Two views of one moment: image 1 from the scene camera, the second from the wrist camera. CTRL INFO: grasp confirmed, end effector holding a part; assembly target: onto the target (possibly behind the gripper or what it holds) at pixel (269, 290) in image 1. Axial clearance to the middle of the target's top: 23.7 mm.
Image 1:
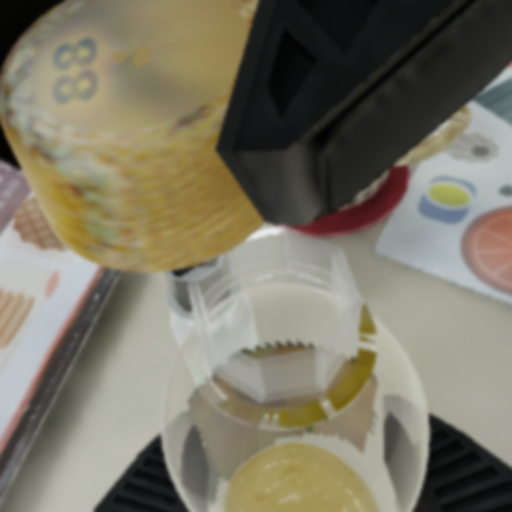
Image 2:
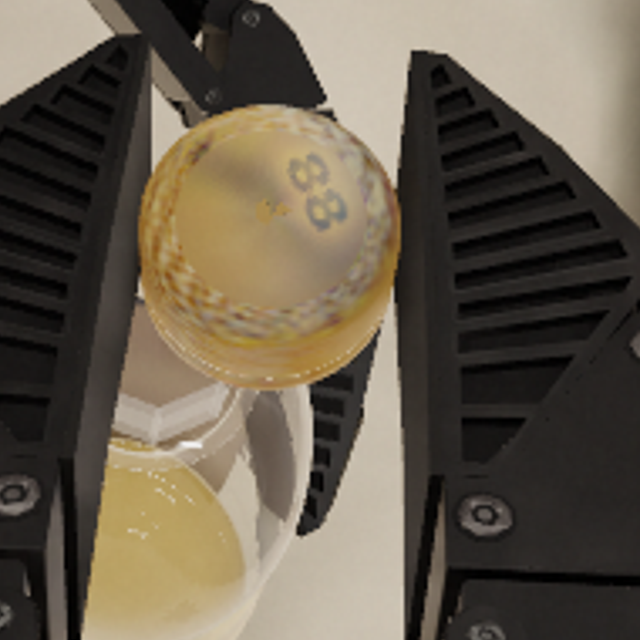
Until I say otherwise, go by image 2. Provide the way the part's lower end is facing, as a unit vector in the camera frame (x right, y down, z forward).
[-0.08, 0.43, 0.90]
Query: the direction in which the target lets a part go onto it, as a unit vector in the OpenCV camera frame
[-0.17, 0.43, 0.89]
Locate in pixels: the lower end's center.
(267, 270)
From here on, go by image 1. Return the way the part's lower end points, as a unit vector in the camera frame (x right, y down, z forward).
[0.20, 0.50, 0.84]
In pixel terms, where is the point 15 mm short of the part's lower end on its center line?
(138, 66)
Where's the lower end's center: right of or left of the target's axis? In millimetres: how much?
Left, 11 mm
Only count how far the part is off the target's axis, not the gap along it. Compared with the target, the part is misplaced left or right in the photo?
Left
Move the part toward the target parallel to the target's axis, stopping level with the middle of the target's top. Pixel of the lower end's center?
(194, 276)
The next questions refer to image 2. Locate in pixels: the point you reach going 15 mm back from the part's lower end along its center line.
(270, 222)
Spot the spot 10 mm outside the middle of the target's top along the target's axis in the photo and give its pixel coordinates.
(162, 300)
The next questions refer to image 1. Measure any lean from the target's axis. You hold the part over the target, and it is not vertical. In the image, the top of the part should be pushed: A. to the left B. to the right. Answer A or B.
A
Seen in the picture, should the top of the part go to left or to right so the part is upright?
left
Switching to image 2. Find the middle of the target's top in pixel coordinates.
(158, 325)
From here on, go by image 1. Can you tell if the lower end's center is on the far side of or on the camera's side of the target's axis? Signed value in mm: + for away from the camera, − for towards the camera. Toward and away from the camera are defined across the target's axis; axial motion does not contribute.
6
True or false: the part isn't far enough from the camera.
False
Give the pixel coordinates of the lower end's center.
(160, 170)
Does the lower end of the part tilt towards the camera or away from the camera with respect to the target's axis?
Away
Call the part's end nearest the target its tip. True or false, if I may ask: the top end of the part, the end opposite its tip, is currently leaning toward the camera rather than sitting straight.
True
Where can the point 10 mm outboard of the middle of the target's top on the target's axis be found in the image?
(264, 251)
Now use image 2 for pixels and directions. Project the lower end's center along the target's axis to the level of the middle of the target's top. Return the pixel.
(247, 333)
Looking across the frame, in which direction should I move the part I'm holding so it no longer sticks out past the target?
To the left.
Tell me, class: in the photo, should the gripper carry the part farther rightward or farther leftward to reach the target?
It should carry it farther leftward.
